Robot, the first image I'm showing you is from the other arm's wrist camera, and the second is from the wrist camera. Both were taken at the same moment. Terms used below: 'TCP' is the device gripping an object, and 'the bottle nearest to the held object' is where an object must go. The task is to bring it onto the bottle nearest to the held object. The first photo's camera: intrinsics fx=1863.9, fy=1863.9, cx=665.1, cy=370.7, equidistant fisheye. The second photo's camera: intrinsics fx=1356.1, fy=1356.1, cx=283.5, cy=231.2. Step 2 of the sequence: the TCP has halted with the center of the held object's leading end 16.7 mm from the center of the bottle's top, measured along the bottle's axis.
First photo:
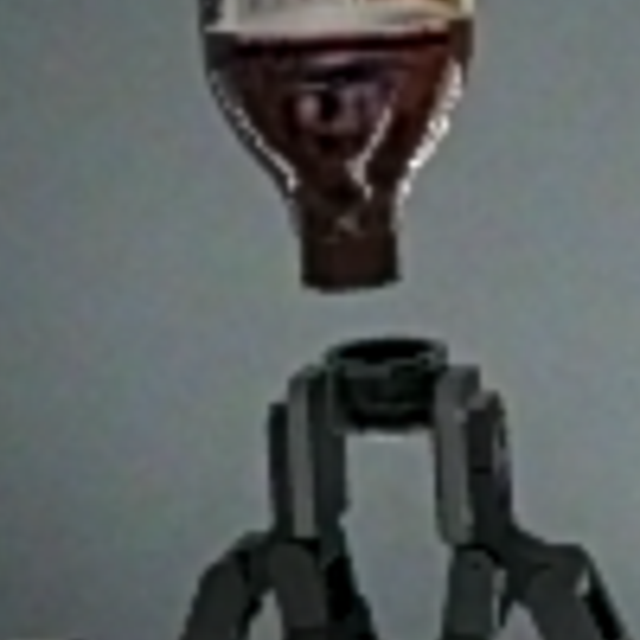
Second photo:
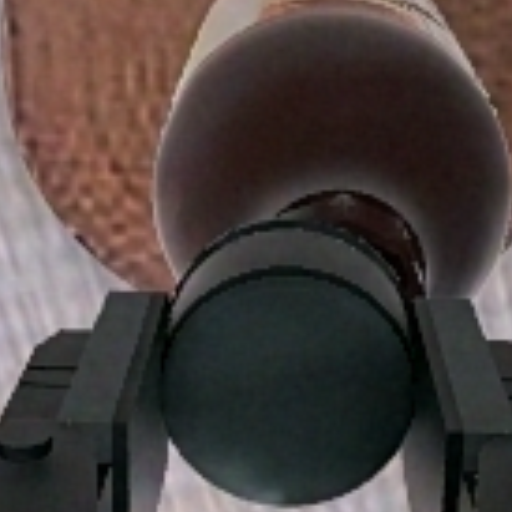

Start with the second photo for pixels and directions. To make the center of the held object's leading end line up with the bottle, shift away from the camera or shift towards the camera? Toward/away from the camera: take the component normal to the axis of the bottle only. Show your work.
The second photo: leading end at [289, 333], bottle at [339, 304]
The first photo: leading end at [385, 350], bottle at [350, 282]
Let g be the gap along the axis, d the offset away from the second photo's camera, and s the offset to the right in the second photo
s ≈ -6.5 mm
In the second photo it looks 3.1 mm out along the axis: 0.35 g + 0.94 d + 0.05 s = 3.1
In the first photo it looks 16.4 mm out along the axis: 0.98 g + 0.18 d - 0.07 s = 16.4
Solving: g = 16.7 mm, d = -2.6 mm
So: Away
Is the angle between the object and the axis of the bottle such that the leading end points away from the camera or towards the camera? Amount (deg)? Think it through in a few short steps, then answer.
Leading end at [289, 333]
10 mm back along its center line: [287, 367]
If it were straight, that would be at [288, 366]
The difference has a component of 0.9 px away from the camera
At about 8.11 px/mm, that's 0.9 / 8.11 = 0.1 mm
Its rear end leans asin(0.1 / 10) = 1° that way, so its leading end points towards the camera
So: Towards, 1°
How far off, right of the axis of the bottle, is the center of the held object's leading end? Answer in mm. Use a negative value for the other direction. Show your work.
Leading end at [289, 333], bottle at [339, 304]
Gap along the axis ≈ 16.7 mm
Pushed straight on, it lands at [290, 287]
Its miss has a component of 49.2 px left
Scale that way ≈ 7.51 px/mm
Offset = 49.2 / 7.51 = 6.6 mm
So: -6.6
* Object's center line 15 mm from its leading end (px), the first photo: [389, 412]
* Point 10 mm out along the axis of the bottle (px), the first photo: [353, 324]
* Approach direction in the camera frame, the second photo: [0.01, -0.30, 0.95]
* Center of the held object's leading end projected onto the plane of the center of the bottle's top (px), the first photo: [380, 280]
